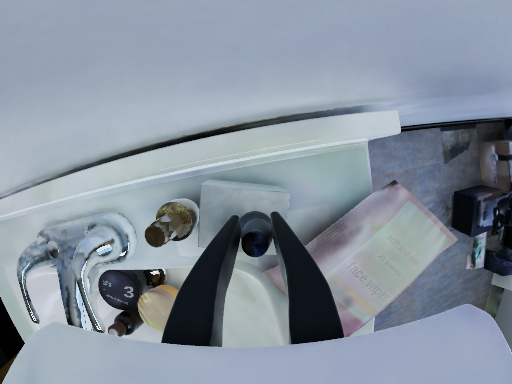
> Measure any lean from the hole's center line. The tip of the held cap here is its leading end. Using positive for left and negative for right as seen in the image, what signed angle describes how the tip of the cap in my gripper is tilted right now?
-2°
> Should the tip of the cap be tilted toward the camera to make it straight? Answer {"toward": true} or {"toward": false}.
{"toward": true}
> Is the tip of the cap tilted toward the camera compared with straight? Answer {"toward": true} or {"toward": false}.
{"toward": false}
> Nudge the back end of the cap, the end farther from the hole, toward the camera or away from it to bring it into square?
Away from it
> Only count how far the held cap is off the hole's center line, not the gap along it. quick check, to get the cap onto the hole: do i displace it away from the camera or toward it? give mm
toward the camera, 2 mm
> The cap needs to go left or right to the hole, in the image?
Left
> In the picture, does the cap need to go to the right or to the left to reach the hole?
It needs to go to the left.
